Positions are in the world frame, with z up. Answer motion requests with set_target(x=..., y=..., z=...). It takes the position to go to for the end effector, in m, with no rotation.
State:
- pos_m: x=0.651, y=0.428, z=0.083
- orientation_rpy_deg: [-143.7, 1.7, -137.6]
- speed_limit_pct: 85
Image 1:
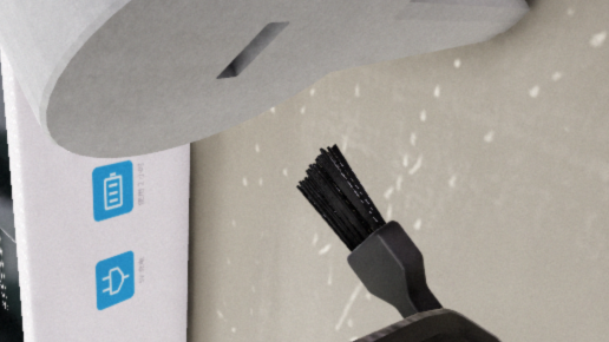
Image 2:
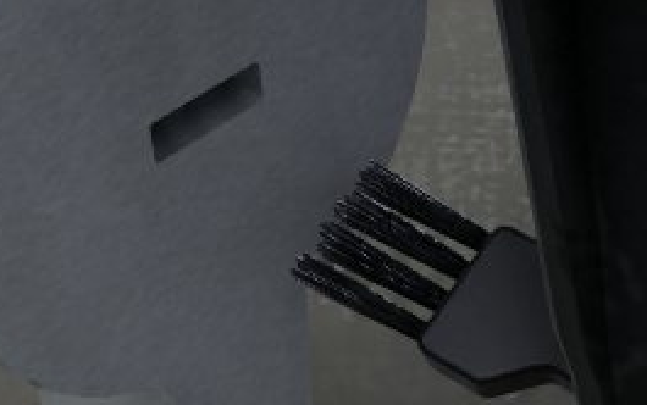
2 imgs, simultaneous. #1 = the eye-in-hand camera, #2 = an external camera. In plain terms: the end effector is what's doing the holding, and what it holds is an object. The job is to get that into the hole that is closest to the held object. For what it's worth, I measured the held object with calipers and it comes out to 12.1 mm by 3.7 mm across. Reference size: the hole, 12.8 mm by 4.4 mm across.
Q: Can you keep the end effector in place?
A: set_target(x=0.651, y=0.428, z=0.083)
